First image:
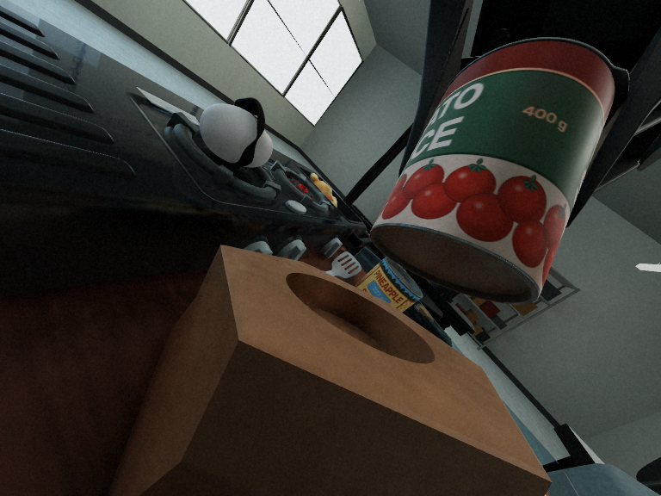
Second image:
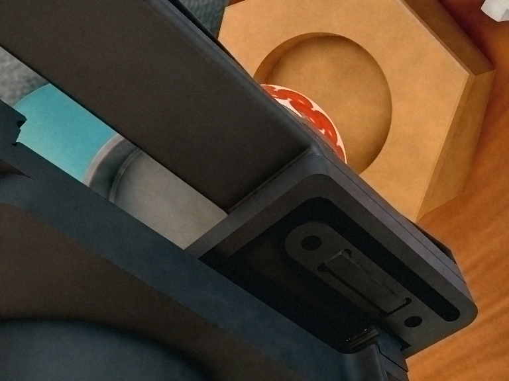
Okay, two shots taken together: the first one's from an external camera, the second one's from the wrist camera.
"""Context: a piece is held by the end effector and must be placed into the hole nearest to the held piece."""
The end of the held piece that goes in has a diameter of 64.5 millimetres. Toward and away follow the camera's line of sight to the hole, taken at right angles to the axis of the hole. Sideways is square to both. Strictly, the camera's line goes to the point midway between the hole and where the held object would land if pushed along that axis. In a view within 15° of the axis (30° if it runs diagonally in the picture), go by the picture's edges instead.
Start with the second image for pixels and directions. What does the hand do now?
Tilt the piece's tail end 8° toward the top of the picture and 8° to the far side, pivoting on its leading end. Move the piece 18.7 mm toward the top of the picture and 12.4 mm to the near side. Then push it straight in.
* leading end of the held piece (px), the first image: (437, 266)
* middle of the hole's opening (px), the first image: (357, 308)
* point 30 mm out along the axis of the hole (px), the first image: (388, 246)
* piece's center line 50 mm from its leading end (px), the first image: (482, 171)
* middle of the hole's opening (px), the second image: (314, 111)
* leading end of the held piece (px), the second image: (266, 165)
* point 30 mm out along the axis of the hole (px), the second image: (288, 113)
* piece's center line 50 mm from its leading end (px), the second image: (224, 201)
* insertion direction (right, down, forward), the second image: [0.44, -0.15, 0.89]
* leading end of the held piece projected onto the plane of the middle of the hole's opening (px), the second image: (296, 157)
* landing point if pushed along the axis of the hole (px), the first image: (404, 332)
